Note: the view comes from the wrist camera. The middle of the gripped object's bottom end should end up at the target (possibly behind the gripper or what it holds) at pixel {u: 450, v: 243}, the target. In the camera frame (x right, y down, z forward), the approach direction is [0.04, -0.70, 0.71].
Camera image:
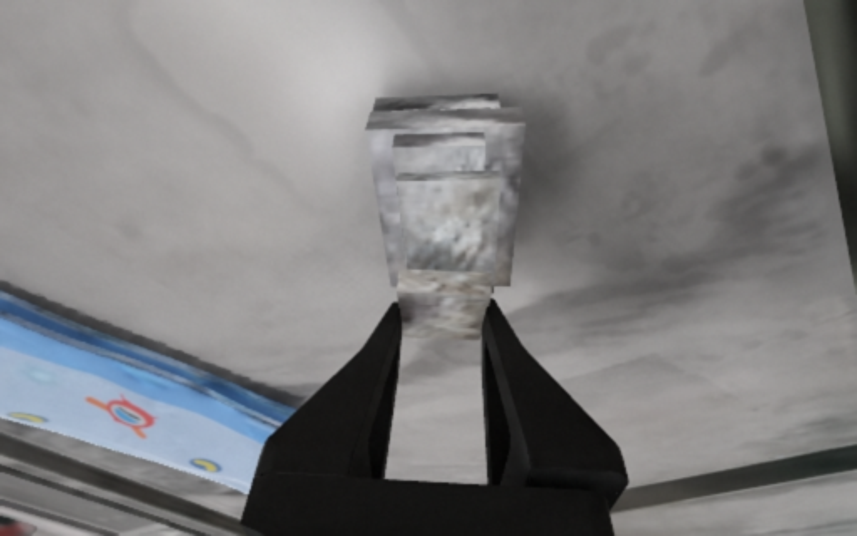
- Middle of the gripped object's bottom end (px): [442, 297]
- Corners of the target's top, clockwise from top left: [396, 180], [501, 178], [494, 293], [409, 294]
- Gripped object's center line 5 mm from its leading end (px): [442, 309]
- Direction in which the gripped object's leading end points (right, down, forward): [0.05, -0.87, 0.50]
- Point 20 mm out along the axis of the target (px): [449, 285]
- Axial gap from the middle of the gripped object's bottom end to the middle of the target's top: 9.5 mm
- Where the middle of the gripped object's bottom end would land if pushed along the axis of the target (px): [443, 278]

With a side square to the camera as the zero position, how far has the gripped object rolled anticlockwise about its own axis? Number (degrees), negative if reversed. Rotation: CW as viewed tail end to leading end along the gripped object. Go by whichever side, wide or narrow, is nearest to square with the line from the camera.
-0.9

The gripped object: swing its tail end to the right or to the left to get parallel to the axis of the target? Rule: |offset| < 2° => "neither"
neither

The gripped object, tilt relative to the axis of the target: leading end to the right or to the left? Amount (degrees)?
Right, 0.6°

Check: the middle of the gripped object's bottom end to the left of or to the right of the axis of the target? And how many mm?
Left, 2.1 mm

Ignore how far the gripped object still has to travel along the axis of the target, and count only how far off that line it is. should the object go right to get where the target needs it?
yes

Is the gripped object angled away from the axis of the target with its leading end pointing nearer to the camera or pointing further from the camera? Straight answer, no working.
Nearer

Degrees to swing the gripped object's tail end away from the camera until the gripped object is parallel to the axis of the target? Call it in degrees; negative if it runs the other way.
-15.2

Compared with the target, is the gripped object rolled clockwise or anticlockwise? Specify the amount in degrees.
Clockwise, 4.1°

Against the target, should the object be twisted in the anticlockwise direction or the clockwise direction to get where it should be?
anticlockwise

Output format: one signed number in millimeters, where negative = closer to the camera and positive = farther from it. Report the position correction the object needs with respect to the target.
-17.5

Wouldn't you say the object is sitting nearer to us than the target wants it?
No
